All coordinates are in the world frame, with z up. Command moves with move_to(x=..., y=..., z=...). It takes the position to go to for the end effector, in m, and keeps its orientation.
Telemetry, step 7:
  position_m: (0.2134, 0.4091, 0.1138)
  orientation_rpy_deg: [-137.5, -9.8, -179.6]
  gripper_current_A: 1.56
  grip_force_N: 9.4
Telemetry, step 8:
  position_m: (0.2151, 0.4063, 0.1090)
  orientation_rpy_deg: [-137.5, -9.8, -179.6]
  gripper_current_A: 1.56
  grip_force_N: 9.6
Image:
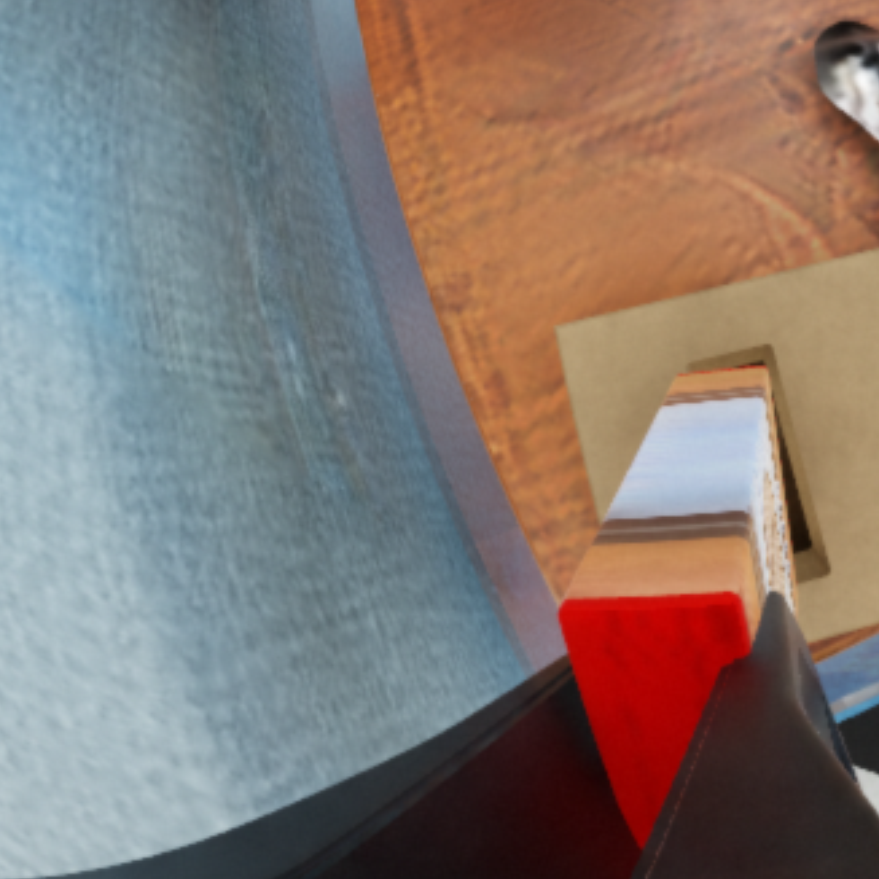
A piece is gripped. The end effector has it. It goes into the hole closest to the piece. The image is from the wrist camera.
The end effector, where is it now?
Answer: (0.2151, 0.4063, 0.1090)
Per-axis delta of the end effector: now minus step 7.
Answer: (0.0017, -0.0028, -0.0048)
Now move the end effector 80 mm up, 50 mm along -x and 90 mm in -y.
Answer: move_to(x=0.1651, y=0.3163, z=0.1890)
